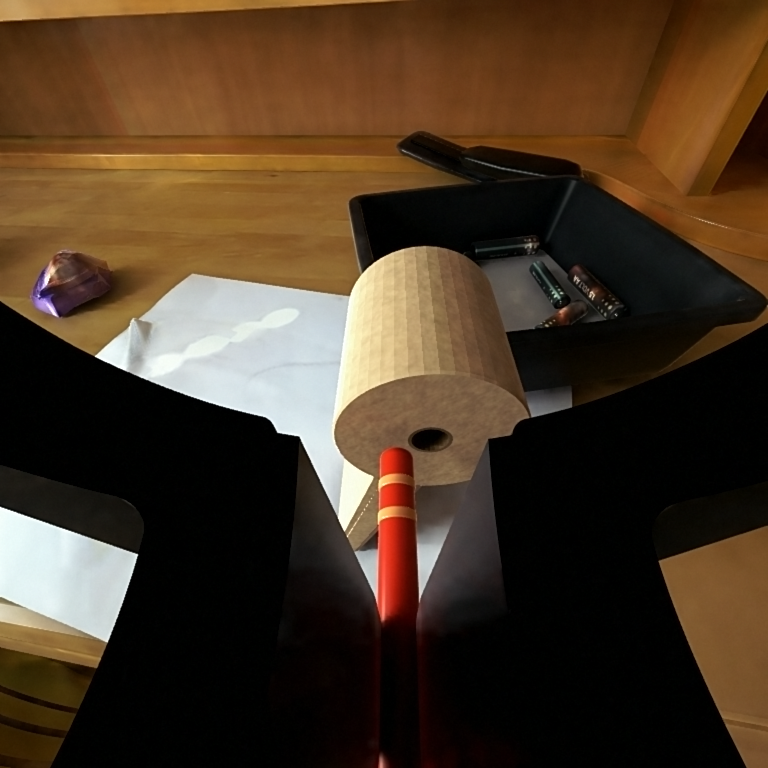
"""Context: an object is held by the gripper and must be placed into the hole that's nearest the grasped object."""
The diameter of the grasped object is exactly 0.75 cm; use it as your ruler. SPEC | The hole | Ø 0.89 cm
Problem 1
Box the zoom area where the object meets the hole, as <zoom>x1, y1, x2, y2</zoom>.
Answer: <zoom>240, 400, 480, 640</zoom>
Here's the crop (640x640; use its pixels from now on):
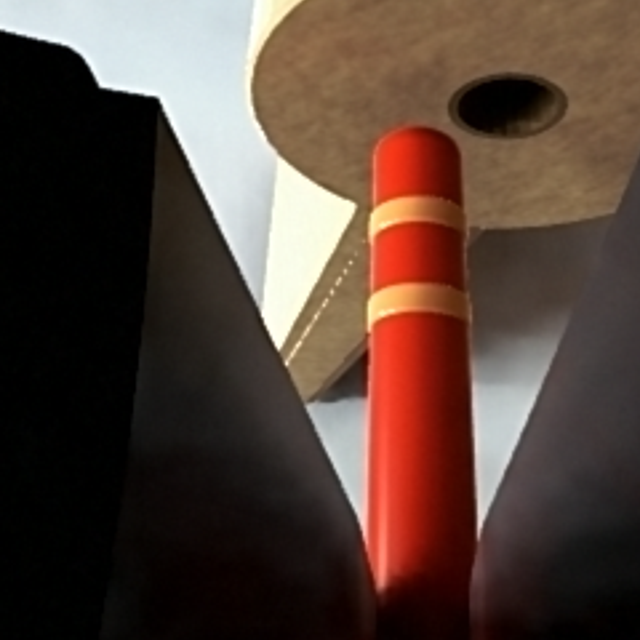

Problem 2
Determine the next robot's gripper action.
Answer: Move the object 8 mm right and 4 mm farther from the camera. Then push it straight in.

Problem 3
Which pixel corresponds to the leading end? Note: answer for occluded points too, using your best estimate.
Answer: x=417, y=142

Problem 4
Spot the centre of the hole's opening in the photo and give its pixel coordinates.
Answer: x=507, y=107

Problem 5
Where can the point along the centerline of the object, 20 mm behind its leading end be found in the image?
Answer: x=420, y=392

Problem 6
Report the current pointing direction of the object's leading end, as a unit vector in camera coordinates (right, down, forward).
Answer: [0.01, -0.75, 0.66]

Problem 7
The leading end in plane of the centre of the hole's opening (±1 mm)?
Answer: No

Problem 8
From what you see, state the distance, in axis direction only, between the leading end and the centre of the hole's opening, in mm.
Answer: 6

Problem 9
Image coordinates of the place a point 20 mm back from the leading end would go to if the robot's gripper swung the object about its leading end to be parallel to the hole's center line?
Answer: x=419, y=391

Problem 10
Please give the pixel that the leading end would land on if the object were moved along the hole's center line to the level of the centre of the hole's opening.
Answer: x=417, y=84

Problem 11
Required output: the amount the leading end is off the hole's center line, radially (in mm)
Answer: 9
